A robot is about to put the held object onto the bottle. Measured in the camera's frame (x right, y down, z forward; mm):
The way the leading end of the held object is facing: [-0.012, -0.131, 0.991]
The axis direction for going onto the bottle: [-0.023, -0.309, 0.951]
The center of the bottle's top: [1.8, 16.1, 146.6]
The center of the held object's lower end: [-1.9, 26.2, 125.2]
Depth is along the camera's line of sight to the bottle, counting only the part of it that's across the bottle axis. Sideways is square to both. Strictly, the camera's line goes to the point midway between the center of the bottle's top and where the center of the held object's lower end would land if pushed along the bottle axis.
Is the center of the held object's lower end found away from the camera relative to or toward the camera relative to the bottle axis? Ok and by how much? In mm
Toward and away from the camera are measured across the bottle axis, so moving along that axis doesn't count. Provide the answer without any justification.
Away, 3 mm
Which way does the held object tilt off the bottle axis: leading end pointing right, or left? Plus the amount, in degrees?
0°
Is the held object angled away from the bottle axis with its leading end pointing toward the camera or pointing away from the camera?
Away
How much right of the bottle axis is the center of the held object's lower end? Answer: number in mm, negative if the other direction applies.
-4
